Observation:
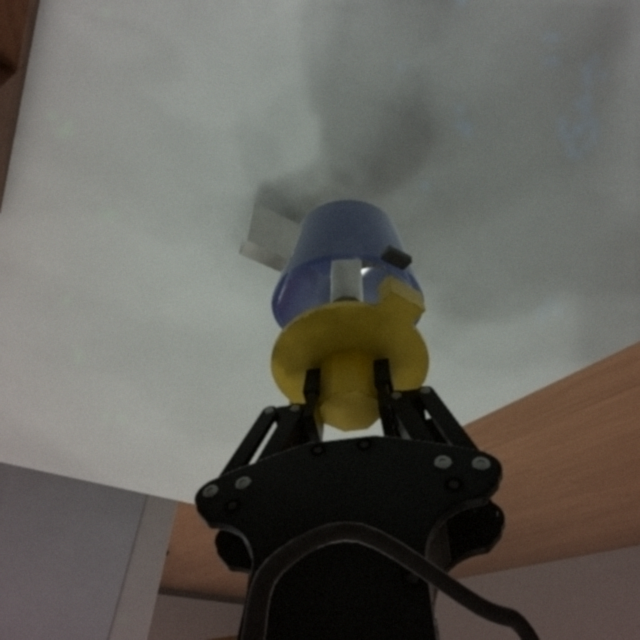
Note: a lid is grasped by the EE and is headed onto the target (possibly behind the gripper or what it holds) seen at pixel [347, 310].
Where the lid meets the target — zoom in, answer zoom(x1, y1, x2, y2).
zoom(150, 170, 460, 480)
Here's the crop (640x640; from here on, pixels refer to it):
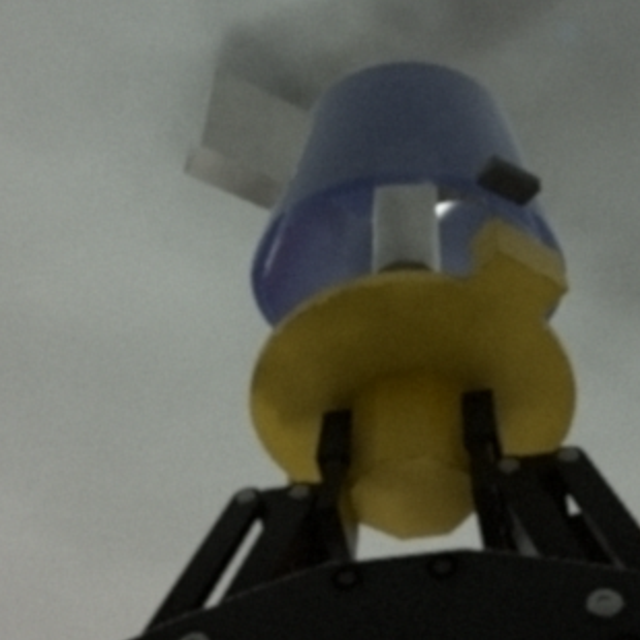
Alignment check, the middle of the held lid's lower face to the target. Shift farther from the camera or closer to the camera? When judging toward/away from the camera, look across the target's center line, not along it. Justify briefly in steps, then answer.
Leading end at (410, 372), target at (407, 290)
Gap along the axis ≈ 10.6 mm
Pushed straight on, it lands at (409, 334)
Its miss has a component of 44.3 px farther from the camera
Scale that way ≈ 2.84 px/mm
Offset = 44.3 / 2.84 = 15.6 mm
=> Closer
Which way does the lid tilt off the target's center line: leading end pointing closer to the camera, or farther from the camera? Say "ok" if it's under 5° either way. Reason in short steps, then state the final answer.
If it were straight, the lid would be seen about 54° from end-on
It's seen about 42° from end-on
Its back end leans 54 - 42 = 12° closer to the camera, so its leading end points farther from the camera
=> Farther
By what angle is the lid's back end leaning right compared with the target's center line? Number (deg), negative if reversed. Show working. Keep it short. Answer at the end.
Leading end at (410, 372)
30 mm back along its center line: (413, 475)
If it were straight, that would be at (411, 493)
The difference has a component of 2.4 px right
At about 5.04 px/mm, that's 2.4 / 5.04 = 0.5 mm
Its back end leans asin(0.5 / 30) = 1° that way, so its leading end points left
=> 1
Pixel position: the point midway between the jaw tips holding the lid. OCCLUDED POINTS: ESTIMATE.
(414, 431)
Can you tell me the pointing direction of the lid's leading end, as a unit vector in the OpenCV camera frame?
[0.03, -0.62, 0.78]
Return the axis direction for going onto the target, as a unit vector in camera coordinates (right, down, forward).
[0.03, -0.77, 0.64]
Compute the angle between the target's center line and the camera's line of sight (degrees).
49°
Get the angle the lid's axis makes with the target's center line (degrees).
12°
